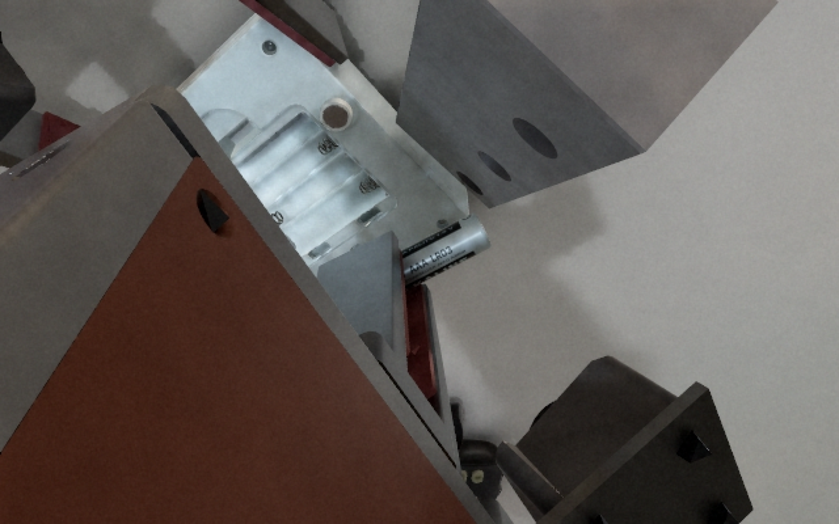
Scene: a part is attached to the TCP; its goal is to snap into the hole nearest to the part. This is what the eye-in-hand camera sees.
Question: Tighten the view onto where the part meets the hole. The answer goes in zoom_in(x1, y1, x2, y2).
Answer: zoom_in(340, 120, 610, 390)
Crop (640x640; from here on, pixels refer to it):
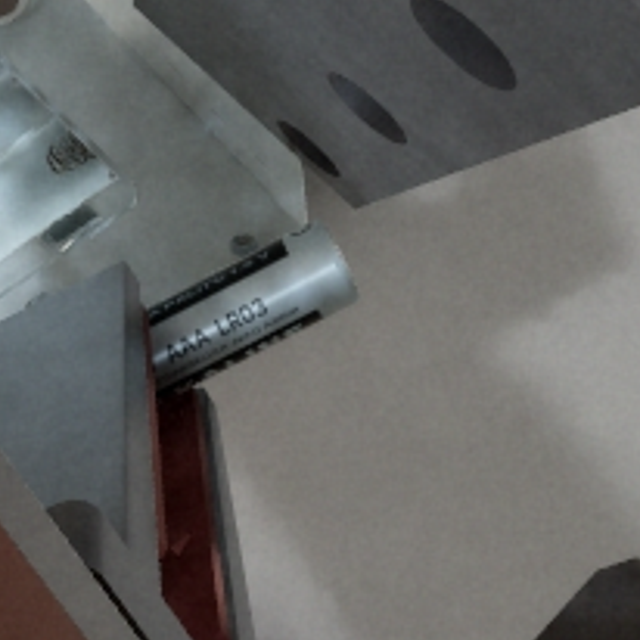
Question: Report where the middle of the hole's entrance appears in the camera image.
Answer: (366, 108)
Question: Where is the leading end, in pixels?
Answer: (343, 256)
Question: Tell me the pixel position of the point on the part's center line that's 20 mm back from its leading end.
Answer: (182, 340)
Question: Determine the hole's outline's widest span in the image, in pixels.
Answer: 105 px
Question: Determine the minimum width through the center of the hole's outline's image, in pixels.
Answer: 24 px
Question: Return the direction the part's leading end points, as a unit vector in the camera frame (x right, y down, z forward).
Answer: [0.88, -0.46, -0.13]
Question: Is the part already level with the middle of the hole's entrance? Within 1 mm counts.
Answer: No
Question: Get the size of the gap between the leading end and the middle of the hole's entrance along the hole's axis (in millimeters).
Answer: 12.3 mm
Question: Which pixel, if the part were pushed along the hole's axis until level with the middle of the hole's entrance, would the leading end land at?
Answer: (417, 173)
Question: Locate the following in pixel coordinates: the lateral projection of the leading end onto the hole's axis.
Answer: (288, 195)
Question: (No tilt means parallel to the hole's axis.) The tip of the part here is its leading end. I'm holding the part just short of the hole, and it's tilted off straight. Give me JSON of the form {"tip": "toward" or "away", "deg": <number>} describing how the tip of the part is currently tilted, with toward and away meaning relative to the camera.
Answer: {"tip": "toward", "deg": 9.8}
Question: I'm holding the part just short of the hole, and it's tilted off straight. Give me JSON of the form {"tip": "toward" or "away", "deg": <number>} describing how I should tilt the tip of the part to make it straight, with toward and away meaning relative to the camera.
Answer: {"tip": "away", "deg": 9.8}
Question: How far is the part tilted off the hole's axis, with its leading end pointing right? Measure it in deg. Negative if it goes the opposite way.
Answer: 20.6
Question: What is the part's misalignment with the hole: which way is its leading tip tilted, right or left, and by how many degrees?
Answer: Right, 20.6 degrees
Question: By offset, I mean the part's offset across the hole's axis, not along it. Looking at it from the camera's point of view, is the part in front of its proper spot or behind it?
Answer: behind
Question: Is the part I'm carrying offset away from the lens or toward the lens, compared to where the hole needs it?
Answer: It's offset away from the lens.
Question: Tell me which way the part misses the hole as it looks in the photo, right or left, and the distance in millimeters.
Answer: Right, 8.7 millimeters
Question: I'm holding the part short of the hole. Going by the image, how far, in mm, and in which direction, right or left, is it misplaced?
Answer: 8.7 mm, right
